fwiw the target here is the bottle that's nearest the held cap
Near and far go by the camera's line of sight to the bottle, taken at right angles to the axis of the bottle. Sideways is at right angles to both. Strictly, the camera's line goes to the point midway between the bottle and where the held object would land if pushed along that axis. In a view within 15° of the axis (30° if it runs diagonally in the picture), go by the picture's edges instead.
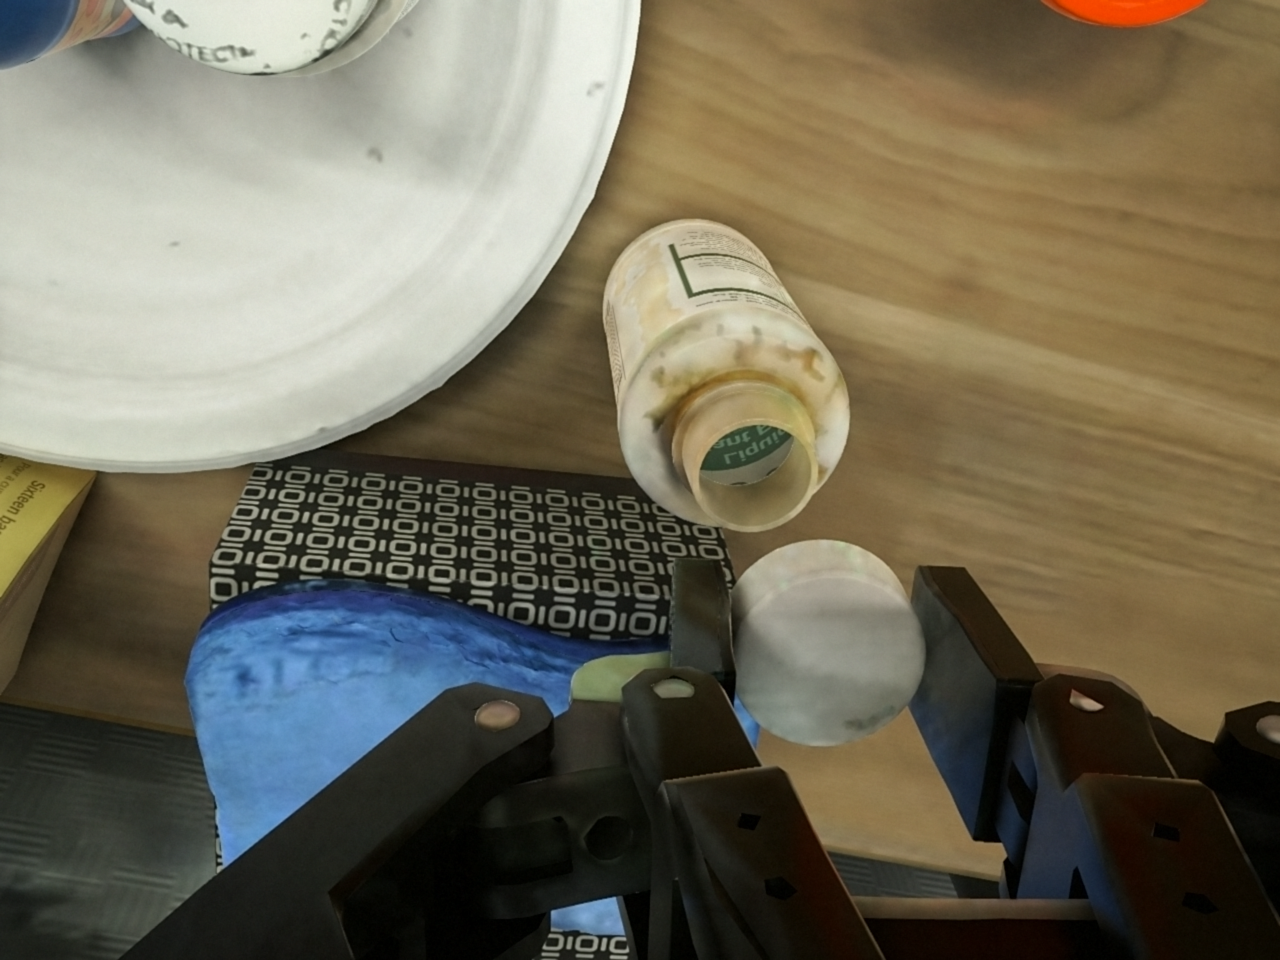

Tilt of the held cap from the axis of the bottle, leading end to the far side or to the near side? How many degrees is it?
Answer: Far side, 8.8 degrees

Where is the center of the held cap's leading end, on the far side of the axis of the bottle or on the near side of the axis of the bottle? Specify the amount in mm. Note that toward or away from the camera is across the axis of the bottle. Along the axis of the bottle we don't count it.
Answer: Far side, 8.4 mm

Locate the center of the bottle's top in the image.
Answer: (755, 477)

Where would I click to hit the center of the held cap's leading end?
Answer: (814, 626)

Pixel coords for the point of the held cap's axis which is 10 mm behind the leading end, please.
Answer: (826, 659)

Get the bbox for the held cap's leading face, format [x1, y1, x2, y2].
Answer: [720, 538, 909, 710]

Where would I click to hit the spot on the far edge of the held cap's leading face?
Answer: (844, 704)

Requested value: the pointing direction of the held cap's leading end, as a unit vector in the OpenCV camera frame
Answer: [-0.02, -0.32, 0.95]

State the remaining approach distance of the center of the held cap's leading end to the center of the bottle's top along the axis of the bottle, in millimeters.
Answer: 33.1 mm

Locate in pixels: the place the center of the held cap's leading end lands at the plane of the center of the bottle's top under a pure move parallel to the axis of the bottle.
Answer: (773, 516)
